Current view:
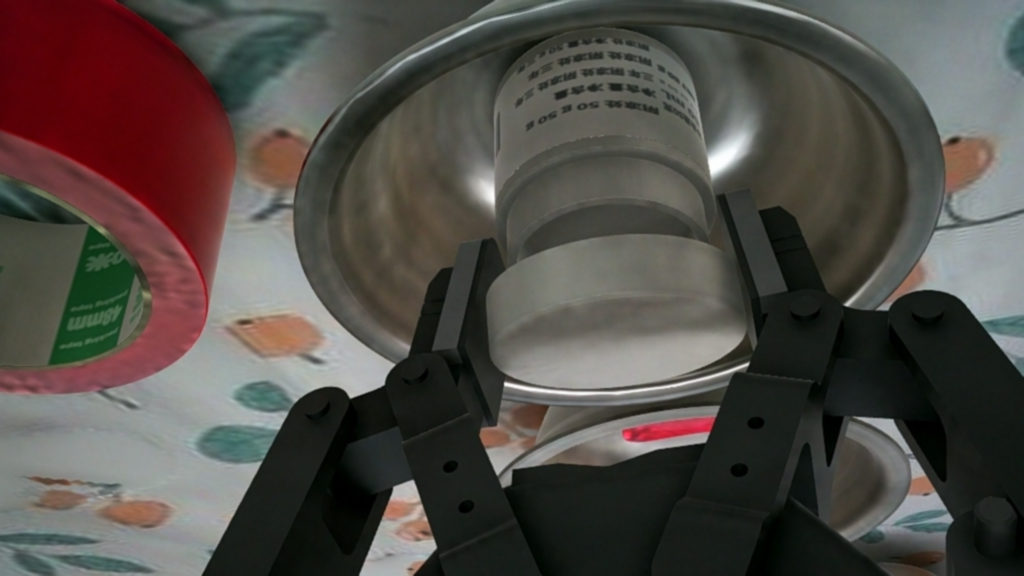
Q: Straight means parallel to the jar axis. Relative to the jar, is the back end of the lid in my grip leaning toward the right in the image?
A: Yes
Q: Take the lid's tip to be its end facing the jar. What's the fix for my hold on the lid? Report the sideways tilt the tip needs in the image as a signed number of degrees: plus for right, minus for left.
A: 2°
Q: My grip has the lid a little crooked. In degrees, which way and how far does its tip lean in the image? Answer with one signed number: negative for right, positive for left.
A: 2°
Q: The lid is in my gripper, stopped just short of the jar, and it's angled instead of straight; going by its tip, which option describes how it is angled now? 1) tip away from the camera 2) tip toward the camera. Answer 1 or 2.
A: 2
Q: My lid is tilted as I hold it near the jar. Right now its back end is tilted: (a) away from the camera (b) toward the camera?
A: a
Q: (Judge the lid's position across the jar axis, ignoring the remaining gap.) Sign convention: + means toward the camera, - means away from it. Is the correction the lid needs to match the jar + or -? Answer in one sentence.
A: The correction is -.
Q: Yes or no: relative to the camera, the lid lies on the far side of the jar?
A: No
